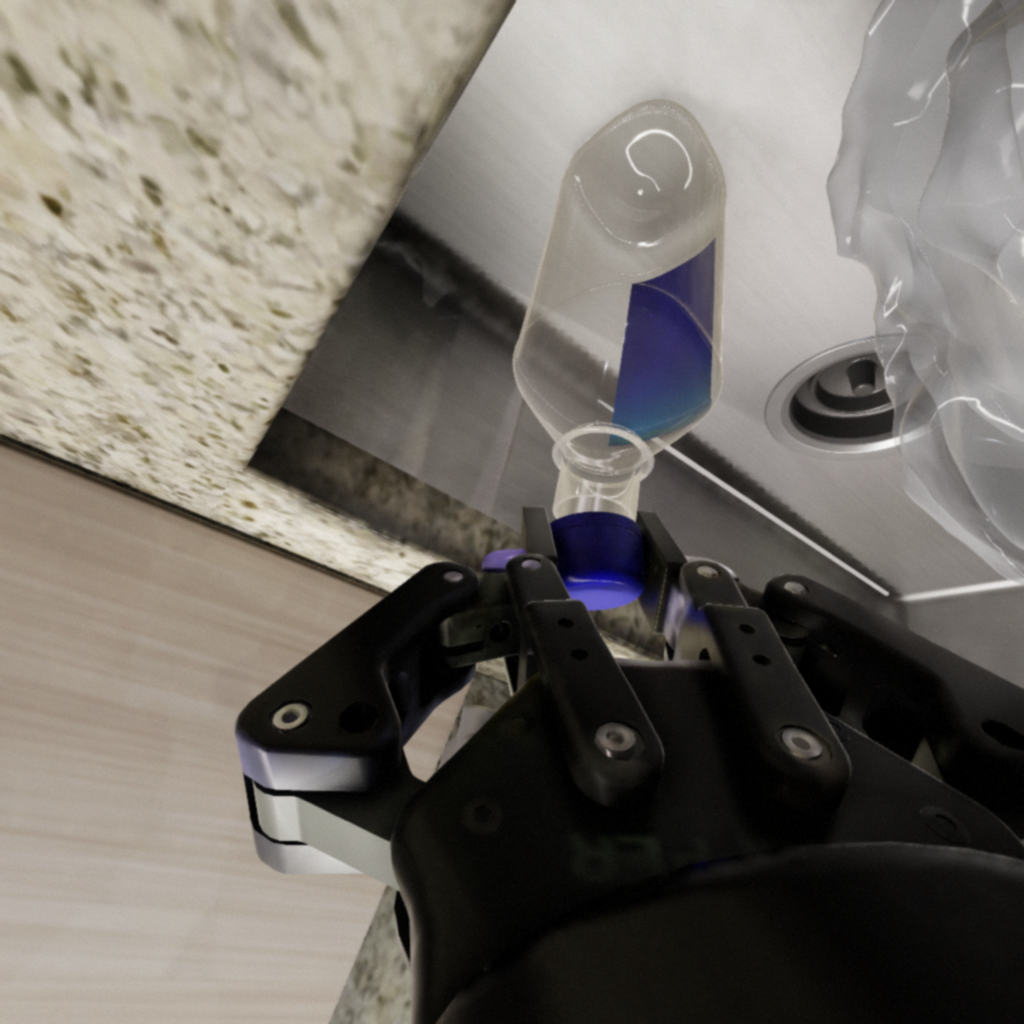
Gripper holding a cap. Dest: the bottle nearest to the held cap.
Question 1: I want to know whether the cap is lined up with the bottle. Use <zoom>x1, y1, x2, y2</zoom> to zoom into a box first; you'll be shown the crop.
<zoom>510, 440, 680, 610</zoom>
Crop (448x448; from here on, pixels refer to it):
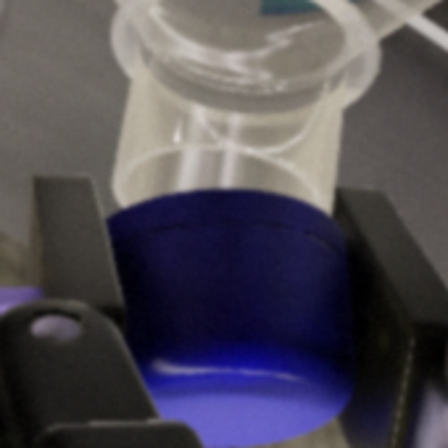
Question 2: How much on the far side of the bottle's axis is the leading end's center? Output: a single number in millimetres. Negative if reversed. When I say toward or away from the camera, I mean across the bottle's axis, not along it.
+3
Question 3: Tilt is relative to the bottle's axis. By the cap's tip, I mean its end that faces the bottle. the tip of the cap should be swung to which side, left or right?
right
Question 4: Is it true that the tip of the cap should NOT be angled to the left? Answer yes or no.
yes
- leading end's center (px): (212, 250)
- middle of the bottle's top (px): (220, 199)
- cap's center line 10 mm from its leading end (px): (217, 329)
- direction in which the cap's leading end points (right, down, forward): [0.01, -0.87, 0.49]
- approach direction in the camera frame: [0.20, -0.86, 0.47]
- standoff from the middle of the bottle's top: 5 mm
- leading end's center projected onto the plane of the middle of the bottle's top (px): (217, 213)
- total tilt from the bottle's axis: 11 degrees
